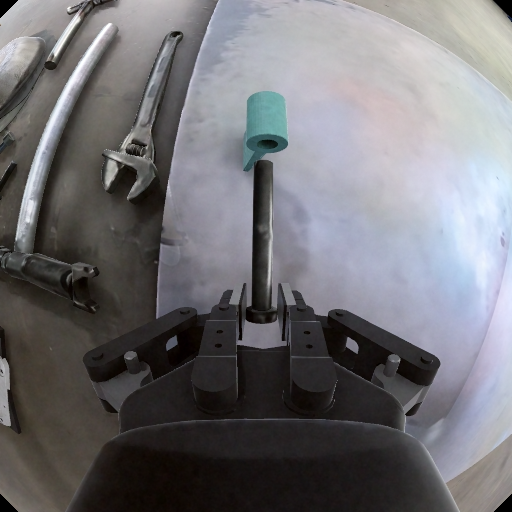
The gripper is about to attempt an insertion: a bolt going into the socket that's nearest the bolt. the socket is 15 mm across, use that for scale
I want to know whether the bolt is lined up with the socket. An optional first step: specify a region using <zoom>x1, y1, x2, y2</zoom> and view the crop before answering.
<zoom>190, 120, 320, 250</zoom>
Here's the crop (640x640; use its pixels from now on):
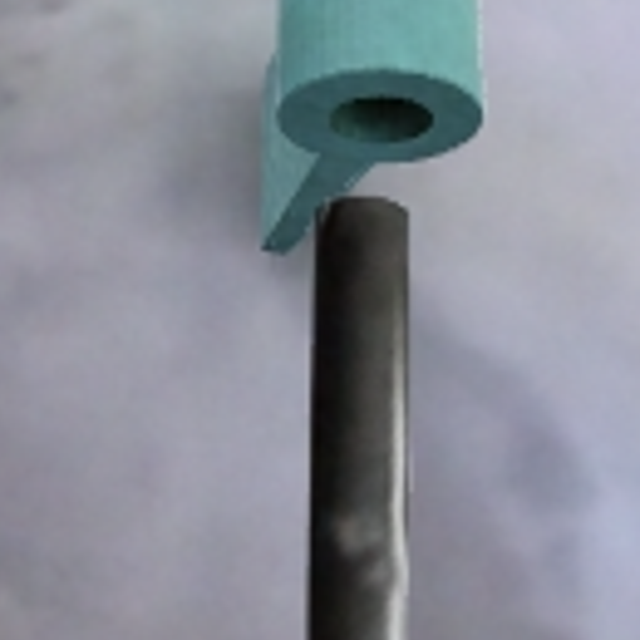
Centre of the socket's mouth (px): (380, 120)
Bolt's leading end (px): (361, 210)
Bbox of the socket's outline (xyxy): [328, 96, 433, 143]
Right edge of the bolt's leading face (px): (410, 211)
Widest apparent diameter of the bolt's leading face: 97 px
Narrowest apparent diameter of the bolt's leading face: 33 px
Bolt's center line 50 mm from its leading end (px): (358, 569)
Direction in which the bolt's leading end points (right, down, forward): [0.01, -1.00, -0.03]
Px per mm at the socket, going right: 7.0
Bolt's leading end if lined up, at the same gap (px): (382, 216)
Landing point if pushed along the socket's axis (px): (360, 114)

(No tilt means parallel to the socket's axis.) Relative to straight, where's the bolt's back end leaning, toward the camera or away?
It's leaning away from the camera.

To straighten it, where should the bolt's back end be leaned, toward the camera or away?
It should be leaned toward the camera.

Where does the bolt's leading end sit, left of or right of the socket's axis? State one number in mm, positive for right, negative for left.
-3

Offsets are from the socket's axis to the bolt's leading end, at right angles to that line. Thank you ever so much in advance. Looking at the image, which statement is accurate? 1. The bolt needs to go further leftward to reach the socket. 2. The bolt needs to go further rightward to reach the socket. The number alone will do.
2

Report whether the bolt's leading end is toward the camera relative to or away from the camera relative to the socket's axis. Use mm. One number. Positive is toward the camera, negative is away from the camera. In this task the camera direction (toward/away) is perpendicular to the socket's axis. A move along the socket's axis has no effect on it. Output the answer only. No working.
2
